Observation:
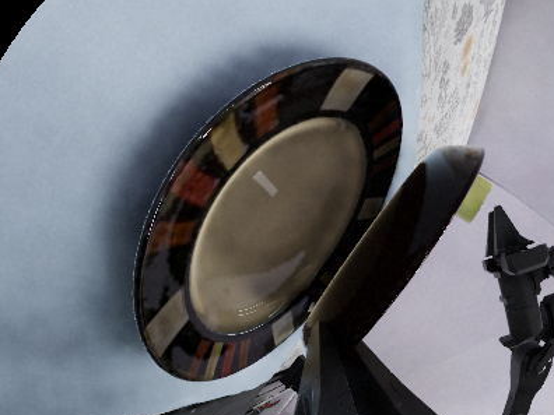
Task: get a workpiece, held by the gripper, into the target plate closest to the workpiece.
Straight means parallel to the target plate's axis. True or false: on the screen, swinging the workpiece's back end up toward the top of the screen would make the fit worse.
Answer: False

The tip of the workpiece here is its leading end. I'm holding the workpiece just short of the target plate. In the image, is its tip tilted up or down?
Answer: Up

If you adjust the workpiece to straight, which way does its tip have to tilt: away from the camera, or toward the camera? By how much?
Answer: Away from the camera, 11.8 degrees

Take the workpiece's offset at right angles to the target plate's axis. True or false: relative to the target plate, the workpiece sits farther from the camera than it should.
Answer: True

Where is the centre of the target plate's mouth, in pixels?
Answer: x=309, y=242

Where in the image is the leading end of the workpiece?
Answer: x=367, y=237

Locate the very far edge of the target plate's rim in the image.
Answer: x=349, y=261

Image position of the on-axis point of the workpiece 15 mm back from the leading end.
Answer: x=384, y=250

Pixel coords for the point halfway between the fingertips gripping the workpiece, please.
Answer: x=331, y=324

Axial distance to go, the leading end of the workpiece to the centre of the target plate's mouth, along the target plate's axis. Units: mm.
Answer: 21.9 mm

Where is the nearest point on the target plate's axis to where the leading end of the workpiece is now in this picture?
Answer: x=336, y=261

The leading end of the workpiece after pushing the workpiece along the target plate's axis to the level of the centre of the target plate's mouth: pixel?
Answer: x=343, y=221

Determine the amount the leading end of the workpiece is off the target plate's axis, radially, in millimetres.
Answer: 39.1
